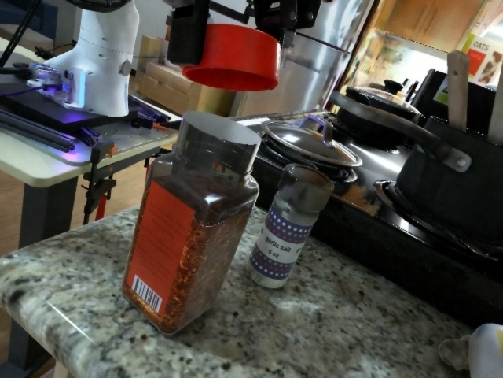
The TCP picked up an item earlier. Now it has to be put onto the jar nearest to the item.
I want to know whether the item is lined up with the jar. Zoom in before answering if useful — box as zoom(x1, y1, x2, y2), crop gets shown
zoom(110, 10, 310, 210)
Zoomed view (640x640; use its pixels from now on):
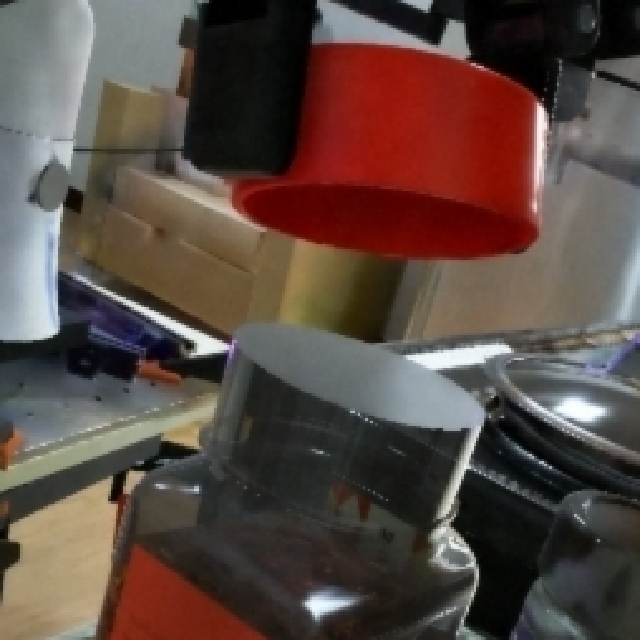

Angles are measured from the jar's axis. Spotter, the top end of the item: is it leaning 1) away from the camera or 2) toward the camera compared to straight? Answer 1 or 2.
1

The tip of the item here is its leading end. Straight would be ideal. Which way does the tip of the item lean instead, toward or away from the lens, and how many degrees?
Toward the lens, 19.5°

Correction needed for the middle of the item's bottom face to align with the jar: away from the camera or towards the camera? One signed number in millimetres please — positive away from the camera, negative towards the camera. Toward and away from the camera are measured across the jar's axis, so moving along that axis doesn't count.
0

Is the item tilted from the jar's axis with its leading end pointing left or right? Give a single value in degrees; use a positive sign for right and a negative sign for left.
+12.1

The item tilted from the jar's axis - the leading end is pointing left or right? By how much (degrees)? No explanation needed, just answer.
12.1° right
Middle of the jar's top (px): (362, 372)
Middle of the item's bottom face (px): (386, 228)
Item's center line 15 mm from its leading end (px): (394, 143)
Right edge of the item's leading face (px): (537, 248)
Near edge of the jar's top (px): (352, 410)
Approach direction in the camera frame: [-0.33, 0.86, 0.40]
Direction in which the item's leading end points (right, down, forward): [-0.10, 0.99, 0.10]
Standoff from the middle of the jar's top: 27 mm
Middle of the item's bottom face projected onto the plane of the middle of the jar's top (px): (344, 366)
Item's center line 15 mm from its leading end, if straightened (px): (412, 144)
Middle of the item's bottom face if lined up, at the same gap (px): (406, 235)
